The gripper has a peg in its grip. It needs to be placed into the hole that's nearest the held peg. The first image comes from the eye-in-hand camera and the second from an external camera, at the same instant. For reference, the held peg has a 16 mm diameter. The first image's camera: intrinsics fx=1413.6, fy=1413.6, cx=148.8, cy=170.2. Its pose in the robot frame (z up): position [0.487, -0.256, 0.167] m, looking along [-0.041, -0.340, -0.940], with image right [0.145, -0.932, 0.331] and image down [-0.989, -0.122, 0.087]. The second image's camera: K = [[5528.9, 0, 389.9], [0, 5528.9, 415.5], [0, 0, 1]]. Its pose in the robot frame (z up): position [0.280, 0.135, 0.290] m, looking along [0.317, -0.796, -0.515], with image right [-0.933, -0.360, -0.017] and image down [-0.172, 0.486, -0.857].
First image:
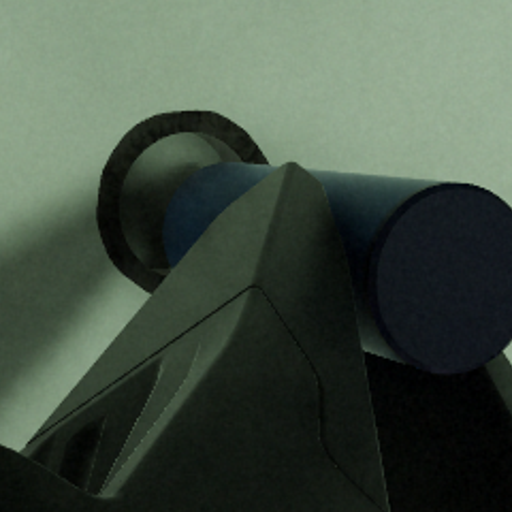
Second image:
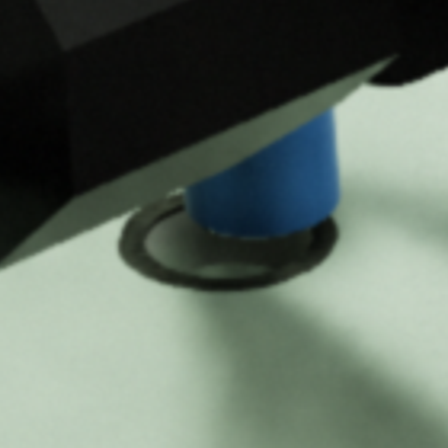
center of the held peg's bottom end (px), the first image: (226, 230)
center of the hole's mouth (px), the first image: (189, 205)
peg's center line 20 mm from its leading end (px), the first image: (301, 246)
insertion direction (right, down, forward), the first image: [-0.33, -0.09, 0.94]
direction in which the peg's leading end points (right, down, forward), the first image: [-0.33, -0.04, 0.94]
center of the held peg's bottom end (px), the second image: (263, 203)
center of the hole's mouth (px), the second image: (228, 236)
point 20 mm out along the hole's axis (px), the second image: (221, 62)
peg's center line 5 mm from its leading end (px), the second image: (259, 160)
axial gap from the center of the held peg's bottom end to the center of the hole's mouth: 2.1 mm
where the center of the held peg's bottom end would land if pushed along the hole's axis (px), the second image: (263, 221)
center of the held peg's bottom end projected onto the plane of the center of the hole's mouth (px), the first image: (219, 228)
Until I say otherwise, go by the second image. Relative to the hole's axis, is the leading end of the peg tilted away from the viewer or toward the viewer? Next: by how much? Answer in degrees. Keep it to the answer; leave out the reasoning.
1° toward
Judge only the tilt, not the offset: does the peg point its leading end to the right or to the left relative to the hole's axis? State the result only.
right
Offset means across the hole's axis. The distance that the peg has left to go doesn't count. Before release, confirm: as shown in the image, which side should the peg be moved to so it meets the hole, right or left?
Left
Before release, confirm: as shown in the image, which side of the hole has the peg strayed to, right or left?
Right
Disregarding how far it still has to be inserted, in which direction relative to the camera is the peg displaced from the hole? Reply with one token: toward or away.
away
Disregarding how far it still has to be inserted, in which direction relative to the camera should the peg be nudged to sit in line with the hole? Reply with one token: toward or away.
toward
